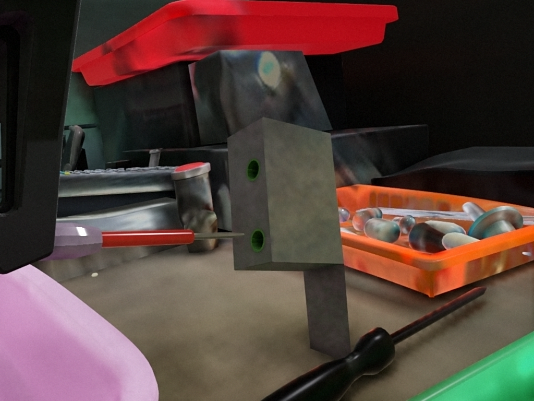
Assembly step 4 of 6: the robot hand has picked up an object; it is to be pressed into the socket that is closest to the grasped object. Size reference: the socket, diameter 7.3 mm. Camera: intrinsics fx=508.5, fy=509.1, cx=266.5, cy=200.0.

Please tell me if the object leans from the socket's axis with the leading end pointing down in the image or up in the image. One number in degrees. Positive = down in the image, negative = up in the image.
-5
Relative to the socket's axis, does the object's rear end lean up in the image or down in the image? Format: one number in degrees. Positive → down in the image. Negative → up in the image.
5
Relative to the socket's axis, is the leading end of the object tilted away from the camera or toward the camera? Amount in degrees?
away, 1 deg
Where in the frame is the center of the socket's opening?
(257, 240)
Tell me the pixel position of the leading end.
(243, 234)
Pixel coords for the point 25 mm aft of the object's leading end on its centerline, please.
(183, 236)
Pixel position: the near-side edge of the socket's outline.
(263, 240)
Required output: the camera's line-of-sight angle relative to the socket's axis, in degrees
53 deg
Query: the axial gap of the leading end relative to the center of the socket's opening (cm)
0.61 cm
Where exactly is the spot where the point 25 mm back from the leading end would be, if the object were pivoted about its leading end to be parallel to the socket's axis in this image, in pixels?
(183, 230)
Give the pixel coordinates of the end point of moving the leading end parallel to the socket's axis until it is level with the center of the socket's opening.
(256, 235)
